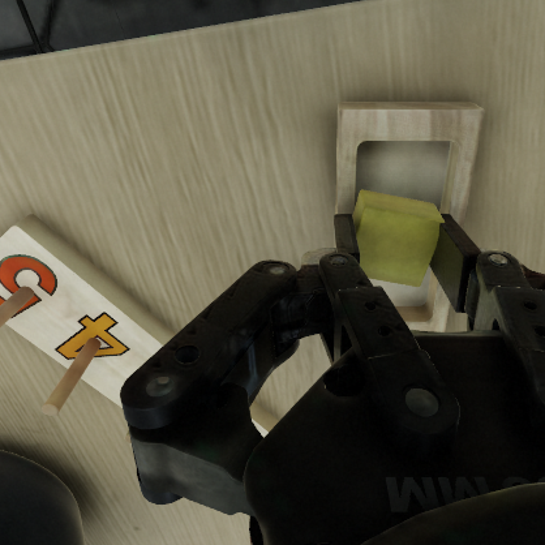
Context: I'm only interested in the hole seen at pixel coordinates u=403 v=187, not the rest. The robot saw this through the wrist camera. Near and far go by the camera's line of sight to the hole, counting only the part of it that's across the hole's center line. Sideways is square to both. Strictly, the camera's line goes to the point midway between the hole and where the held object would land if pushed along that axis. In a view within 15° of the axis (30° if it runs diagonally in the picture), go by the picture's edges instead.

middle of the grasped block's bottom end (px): (386, 228)
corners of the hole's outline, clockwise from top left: (357, 140), (461, 141), (446, 229), (352, 228)
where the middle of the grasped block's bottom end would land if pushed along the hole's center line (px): (385, 224)
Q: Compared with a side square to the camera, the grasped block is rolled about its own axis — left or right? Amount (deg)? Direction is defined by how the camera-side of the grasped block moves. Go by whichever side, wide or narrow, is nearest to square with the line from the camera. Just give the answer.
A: right, 32°
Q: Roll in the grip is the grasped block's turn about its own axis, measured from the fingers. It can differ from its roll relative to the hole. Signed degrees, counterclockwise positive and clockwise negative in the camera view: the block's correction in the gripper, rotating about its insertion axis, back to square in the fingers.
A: 12°
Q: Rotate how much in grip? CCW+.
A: +12°
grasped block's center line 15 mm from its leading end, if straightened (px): (392, 246)
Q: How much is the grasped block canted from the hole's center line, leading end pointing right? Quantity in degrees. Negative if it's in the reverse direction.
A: 0
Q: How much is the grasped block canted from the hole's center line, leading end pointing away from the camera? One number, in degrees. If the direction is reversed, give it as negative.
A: 0
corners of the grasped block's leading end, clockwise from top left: (359, 188), (434, 202), (411, 264), (341, 252)
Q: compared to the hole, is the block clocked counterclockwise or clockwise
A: clockwise
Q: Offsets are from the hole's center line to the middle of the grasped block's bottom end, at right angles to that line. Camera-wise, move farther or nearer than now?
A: Nearer
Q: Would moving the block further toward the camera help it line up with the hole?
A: Yes
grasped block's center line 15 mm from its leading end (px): (392, 246)
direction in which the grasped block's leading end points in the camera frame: [0.03, -0.44, 0.90]
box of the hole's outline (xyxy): [352, 140, 461, 229]
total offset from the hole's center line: 18.3 mm
